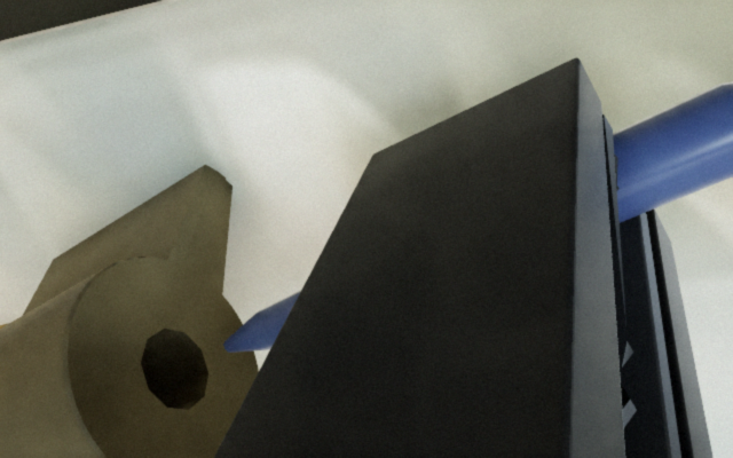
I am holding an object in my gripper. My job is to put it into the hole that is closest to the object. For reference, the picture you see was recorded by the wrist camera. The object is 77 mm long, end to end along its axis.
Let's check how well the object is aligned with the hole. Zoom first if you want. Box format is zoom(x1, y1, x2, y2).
zoom(90, 228, 320, 458)
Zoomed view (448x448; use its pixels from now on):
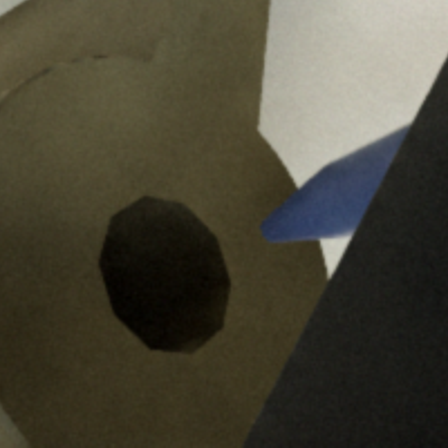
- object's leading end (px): [269, 230]
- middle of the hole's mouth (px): [168, 273]
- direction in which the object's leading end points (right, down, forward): [-0.83, 0.39, 0.40]
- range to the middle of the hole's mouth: 10.9 cm
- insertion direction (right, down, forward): [-0.79, 0.38, 0.47]
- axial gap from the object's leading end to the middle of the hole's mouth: 5.5 mm
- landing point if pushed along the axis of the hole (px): [221, 251]
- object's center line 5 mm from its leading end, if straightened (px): [315, 210]

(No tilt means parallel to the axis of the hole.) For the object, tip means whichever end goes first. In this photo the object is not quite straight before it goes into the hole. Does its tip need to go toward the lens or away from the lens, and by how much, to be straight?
Away from the lens, 4°

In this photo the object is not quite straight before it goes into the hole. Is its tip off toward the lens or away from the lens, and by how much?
Toward the lens, 4°

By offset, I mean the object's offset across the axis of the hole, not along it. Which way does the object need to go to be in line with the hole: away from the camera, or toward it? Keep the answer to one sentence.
It needs to go toward the camera.

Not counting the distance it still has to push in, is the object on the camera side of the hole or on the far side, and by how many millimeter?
On the far side, 6.0 mm.
